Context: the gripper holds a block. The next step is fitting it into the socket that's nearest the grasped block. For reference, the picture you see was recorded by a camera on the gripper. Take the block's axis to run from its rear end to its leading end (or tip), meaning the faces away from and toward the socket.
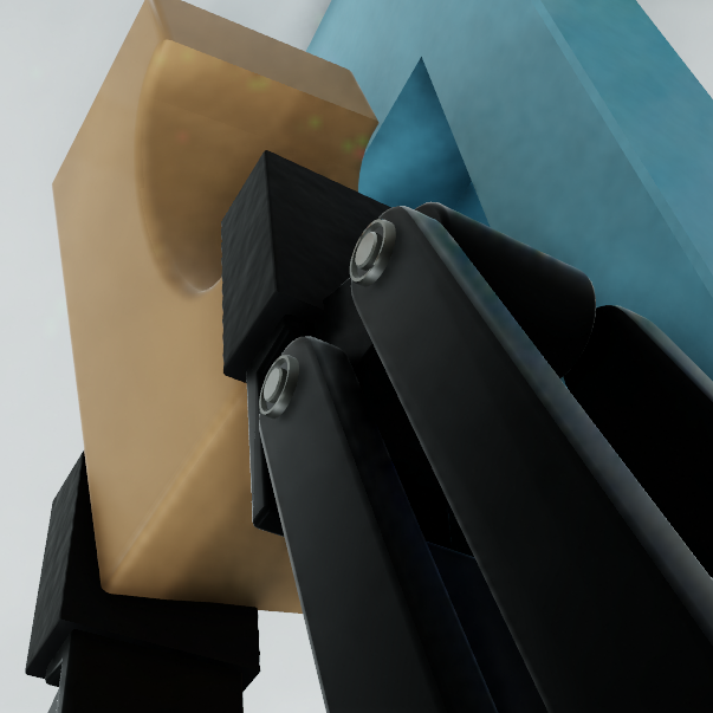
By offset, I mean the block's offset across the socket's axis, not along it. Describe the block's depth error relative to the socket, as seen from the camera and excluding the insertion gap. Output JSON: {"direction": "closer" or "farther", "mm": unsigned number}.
{"direction": "closer", "mm": 4}
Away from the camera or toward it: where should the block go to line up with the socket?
Away from it
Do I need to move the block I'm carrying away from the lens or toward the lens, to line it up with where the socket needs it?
I need to move it away from the lens.
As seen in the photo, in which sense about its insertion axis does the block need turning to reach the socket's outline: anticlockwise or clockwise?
clockwise
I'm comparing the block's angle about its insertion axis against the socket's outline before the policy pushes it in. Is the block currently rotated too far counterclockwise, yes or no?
Yes.
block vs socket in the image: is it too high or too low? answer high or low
low
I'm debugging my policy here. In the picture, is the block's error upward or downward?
Downward
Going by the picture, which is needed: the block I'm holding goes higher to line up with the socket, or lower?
higher
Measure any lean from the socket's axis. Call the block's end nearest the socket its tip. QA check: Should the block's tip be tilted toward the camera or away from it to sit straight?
The tip should be tilted 9° toward the camera.
